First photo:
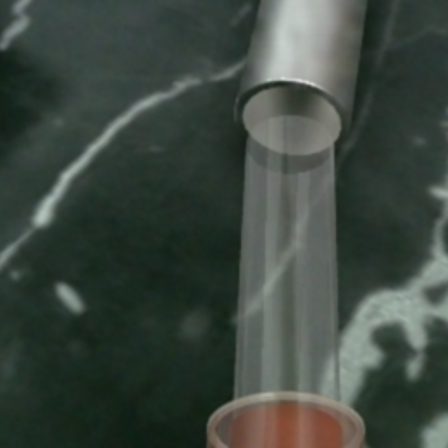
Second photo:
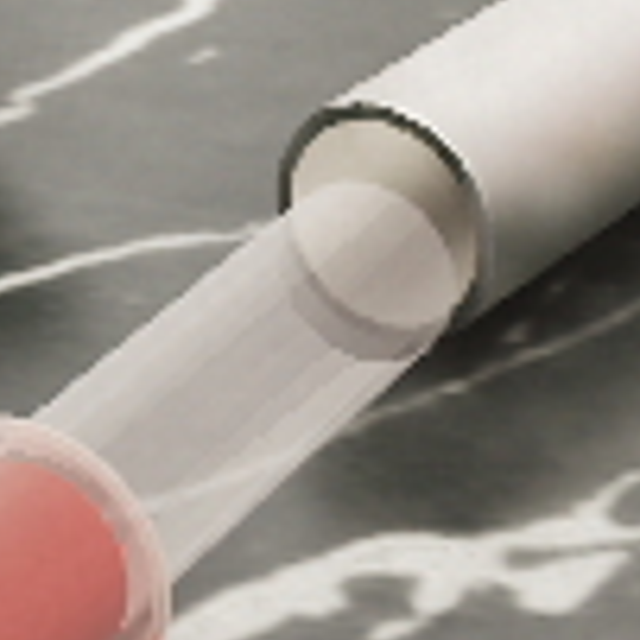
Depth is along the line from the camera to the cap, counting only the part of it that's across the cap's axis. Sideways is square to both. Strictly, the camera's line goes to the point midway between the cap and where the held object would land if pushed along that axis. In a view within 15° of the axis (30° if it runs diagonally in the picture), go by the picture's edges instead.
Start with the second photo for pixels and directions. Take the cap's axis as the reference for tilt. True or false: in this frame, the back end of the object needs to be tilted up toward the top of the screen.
True
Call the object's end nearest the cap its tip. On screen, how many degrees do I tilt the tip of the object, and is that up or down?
4°, down
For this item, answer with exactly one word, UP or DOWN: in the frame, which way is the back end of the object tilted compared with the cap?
DOWN
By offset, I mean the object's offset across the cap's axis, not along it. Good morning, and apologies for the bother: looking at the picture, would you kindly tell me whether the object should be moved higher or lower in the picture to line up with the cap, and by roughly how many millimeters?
Higher, by 1.7 mm
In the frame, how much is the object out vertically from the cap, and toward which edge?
1.7 mm, toward the bottom edge
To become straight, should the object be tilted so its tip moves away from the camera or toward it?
It should be tilted so its tip moves toward the camera.
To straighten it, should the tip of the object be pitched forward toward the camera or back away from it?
The tip should be pitched forward toward the camera.
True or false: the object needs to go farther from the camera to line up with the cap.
False
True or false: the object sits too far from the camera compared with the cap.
True
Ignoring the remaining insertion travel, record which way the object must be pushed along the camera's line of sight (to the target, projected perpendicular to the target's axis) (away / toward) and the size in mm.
Toward, 1.2 mm
